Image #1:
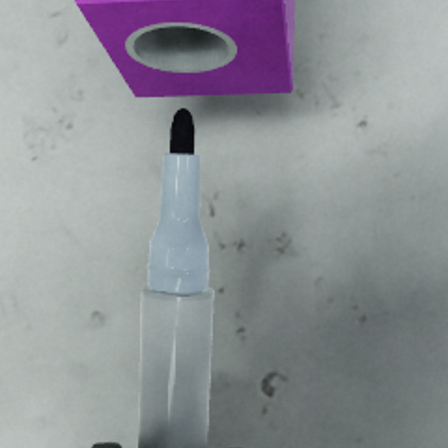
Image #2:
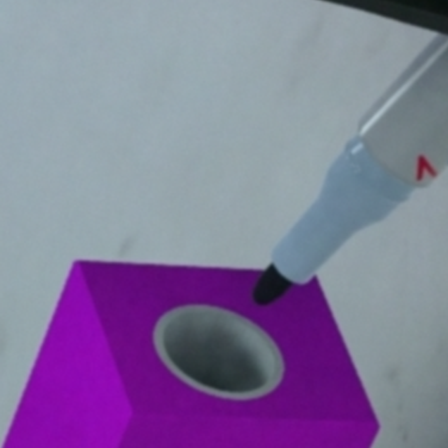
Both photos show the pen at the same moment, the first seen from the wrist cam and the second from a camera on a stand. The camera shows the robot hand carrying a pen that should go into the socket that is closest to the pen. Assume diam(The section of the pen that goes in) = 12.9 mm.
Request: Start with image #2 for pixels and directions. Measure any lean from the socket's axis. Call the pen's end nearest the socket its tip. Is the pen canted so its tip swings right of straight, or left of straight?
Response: Left
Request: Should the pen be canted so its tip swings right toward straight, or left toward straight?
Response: Right
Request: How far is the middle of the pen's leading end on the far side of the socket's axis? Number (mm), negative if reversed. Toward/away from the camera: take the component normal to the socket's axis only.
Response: 1.4
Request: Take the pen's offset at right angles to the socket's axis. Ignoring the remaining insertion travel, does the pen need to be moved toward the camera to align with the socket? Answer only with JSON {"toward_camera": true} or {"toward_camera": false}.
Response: {"toward_camera": true}
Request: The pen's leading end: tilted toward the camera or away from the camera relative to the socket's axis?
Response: toward
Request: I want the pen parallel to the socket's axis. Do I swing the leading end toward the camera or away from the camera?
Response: away
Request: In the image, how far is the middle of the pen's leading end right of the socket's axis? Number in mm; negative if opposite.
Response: 2.0
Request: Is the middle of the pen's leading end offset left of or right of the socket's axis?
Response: right
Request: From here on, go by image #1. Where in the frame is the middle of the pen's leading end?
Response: (183, 108)
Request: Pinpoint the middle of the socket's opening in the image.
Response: (181, 49)
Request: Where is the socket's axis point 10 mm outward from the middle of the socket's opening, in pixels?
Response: (179, 107)
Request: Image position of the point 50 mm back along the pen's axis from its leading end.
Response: (174, 388)
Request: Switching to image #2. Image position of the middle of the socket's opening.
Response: (218, 351)
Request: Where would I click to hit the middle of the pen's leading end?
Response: (255, 302)
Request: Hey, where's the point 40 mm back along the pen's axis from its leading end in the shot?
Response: (437, 107)
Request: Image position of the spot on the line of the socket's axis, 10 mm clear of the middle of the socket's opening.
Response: (241, 297)
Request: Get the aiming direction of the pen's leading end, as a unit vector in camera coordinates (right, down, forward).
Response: [-0.60, 0.65, 0.47]
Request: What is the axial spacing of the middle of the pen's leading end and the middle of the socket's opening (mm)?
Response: 9.2 mm
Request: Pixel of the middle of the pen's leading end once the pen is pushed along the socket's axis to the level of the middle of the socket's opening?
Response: (234, 351)
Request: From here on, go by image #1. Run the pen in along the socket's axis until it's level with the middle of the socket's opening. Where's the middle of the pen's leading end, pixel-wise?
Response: (184, 55)
